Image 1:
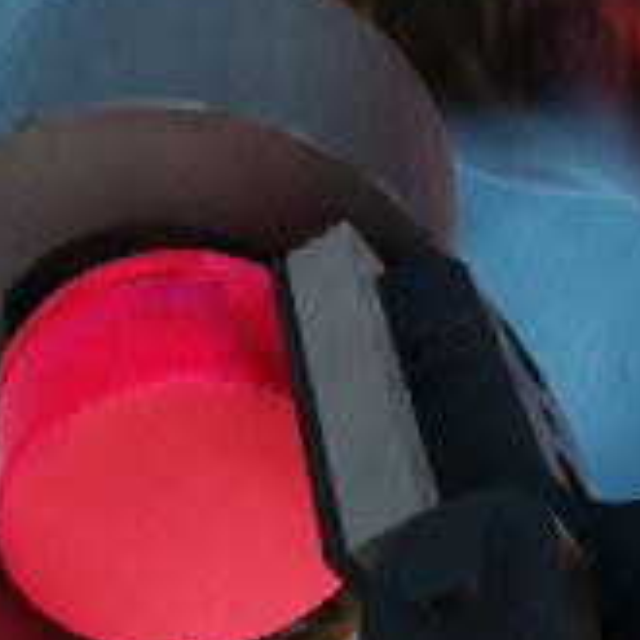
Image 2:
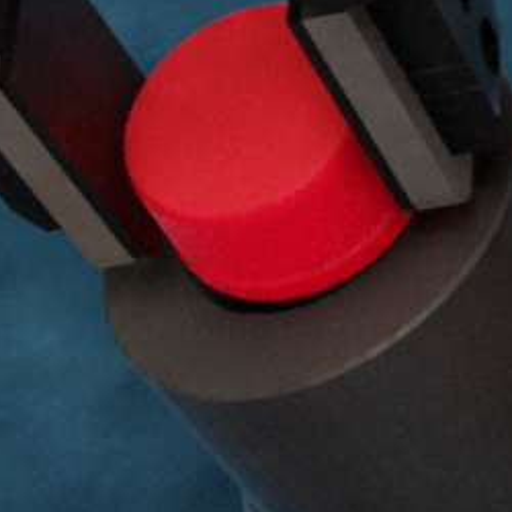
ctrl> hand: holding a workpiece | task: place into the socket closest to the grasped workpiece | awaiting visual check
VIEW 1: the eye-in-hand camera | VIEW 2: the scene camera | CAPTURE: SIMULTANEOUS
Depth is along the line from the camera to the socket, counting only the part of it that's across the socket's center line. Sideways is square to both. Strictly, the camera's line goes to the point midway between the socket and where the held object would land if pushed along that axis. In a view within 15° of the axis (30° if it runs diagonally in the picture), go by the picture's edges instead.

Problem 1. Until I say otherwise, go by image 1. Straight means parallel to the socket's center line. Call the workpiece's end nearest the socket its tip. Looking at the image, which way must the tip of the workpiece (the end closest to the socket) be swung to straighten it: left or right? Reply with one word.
right
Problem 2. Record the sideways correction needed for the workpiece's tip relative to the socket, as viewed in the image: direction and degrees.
Right, 9°
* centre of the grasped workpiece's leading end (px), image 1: (177, 403)
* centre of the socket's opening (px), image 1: (163, 381)
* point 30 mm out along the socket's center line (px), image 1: (119, 618)
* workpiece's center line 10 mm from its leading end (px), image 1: (184, 477)
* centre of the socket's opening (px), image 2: (303, 202)
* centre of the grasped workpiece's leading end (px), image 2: (300, 187)
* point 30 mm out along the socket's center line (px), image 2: (175, 37)
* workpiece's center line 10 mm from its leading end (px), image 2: (267, 138)
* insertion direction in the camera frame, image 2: [0.51, 0.60, 0.62]
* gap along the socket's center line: 3.2 mm
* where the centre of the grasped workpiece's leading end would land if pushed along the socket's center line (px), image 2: (313, 204)
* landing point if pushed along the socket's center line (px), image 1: (181, 381)
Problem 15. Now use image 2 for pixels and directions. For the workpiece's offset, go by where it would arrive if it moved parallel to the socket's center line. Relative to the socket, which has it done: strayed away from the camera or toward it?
toward
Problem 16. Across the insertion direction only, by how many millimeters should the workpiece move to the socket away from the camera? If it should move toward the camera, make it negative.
+1.4 mm
